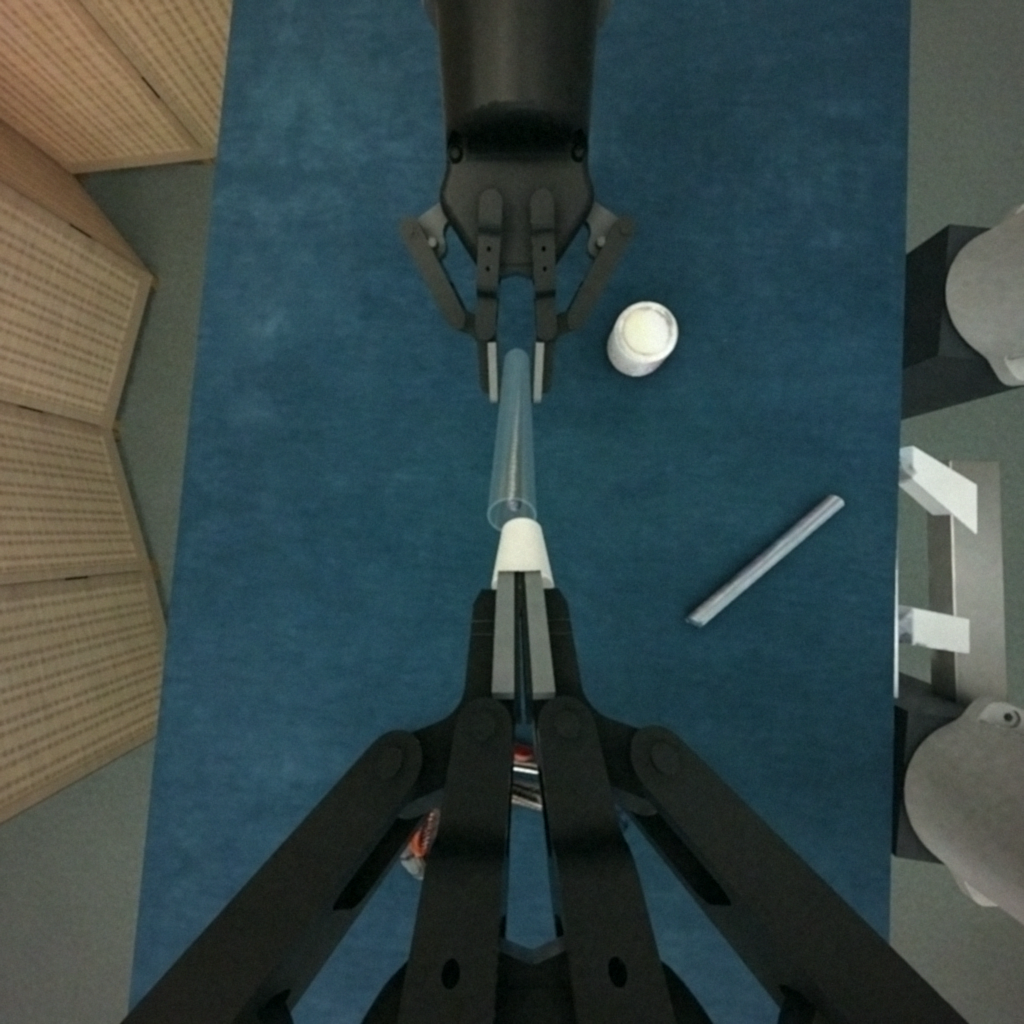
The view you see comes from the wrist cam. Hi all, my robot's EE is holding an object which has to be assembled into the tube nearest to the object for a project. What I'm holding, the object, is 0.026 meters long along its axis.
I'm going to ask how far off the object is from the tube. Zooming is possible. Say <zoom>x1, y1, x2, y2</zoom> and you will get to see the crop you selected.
<zoom>470, 450, 600, 580</zoom>
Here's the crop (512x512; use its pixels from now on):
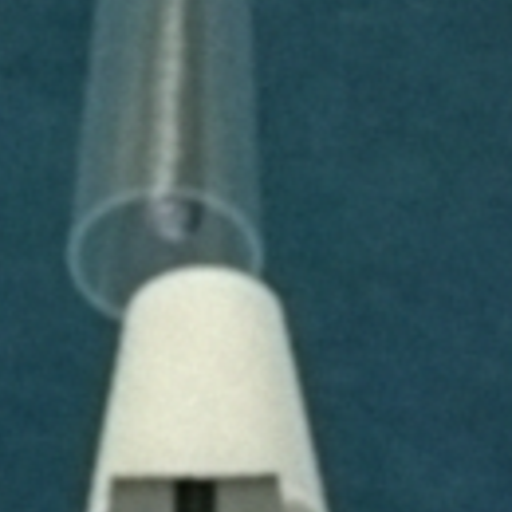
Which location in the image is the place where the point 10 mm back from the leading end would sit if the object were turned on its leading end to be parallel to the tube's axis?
(204, 391)
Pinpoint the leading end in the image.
(203, 315)
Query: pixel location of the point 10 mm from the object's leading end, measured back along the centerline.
(205, 396)
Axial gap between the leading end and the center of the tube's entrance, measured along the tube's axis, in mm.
12 mm
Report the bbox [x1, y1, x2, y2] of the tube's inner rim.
[80, 197, 249, 324]
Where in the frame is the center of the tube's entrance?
(165, 263)
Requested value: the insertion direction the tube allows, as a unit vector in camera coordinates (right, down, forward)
[0.02, -0.67, 0.74]
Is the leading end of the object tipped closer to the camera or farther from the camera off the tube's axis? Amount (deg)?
4 degrees closer
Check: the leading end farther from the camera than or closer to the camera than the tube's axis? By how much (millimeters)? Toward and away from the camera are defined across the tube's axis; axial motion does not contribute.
4 mm closer
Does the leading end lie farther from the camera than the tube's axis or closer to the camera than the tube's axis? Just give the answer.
closer
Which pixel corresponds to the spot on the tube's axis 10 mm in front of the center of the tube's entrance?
(163, 329)
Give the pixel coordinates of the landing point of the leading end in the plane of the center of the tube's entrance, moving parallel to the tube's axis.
(203, 233)
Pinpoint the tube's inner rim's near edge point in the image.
(165, 197)
